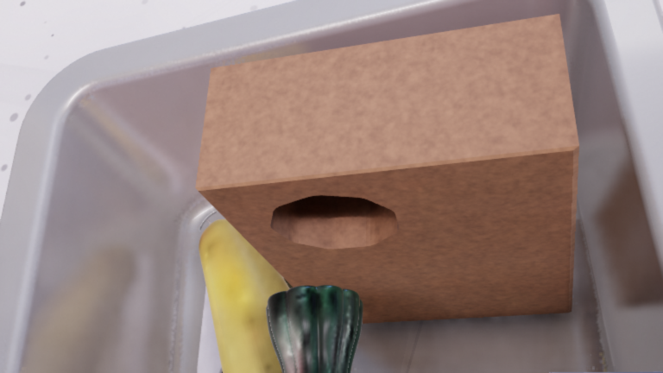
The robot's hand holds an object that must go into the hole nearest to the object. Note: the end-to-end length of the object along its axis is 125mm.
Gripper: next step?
Shift the object 4 mm to the right and 16 mm nearer to the camera. Then slide it straight in.
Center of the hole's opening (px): [334, 224]
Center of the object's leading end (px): [315, 297]
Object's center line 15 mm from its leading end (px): [313, 360]
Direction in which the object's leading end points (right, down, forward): [0.02, -0.89, 0.46]
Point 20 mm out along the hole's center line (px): [331, 310]
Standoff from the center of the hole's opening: 12 mm
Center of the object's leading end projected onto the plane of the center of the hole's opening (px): [317, 251]
